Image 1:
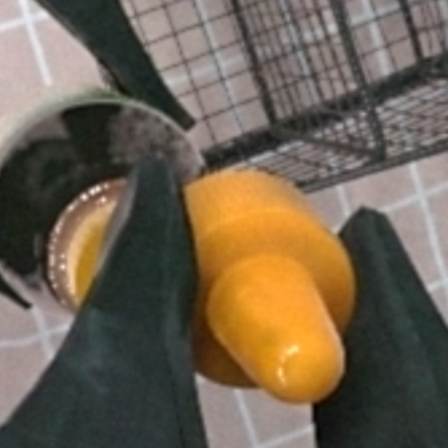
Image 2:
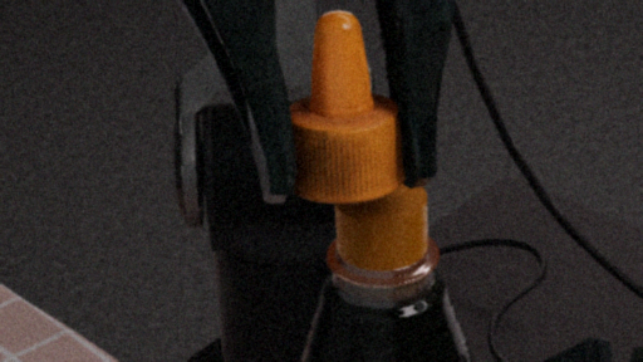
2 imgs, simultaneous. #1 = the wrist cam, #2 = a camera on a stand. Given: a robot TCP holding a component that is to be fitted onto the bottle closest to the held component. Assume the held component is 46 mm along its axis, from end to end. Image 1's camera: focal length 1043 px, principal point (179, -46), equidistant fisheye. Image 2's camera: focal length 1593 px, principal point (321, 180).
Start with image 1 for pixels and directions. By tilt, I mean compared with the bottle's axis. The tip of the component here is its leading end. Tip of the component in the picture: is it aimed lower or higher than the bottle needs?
higher
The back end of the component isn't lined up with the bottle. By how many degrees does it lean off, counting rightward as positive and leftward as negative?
-3°
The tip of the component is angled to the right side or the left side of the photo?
It is angled to the right side.
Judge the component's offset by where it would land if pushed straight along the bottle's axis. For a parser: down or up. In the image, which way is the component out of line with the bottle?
up
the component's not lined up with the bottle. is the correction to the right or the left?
to the left
